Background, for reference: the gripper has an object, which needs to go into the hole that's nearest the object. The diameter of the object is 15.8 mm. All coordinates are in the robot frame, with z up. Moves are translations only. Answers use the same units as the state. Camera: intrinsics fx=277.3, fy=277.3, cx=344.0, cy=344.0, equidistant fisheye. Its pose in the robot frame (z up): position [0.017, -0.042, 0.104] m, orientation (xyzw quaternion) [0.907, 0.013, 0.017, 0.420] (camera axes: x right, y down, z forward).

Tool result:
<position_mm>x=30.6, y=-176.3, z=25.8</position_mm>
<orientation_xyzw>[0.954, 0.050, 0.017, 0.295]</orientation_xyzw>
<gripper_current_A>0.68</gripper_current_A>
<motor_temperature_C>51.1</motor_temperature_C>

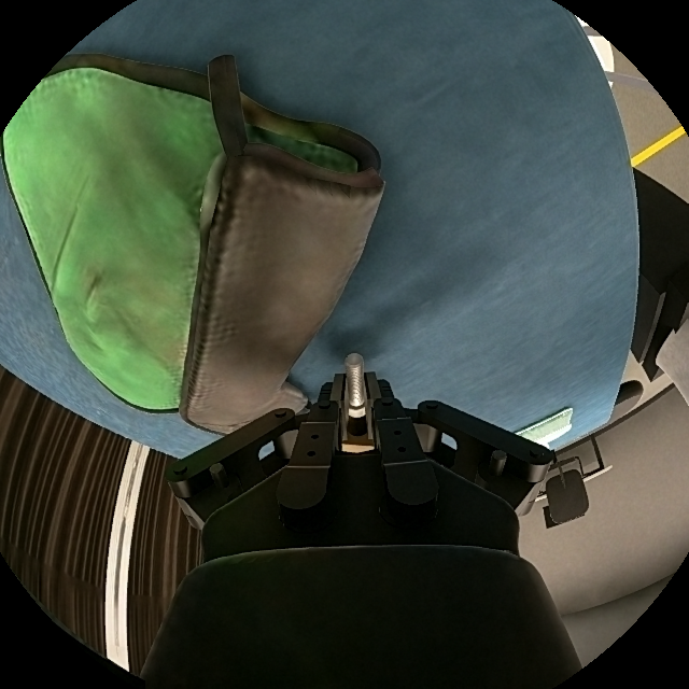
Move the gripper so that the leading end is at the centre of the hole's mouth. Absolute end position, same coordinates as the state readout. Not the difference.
x=31.3, y=-178.4, z=36.8
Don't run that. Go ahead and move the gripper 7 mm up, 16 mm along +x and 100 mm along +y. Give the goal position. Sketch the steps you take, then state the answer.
Now at x=30.6, y=-176.3, z=25.8
Move by x=16.0, y=100.0, z=7.0
x: 30.6 + 16.0 = 46.6
y: -176.3 + 100.0 = -76.3
z: 25.8 + 7.0 = 32.8
Answer: x=46.6, y=-76.3, z=32.8
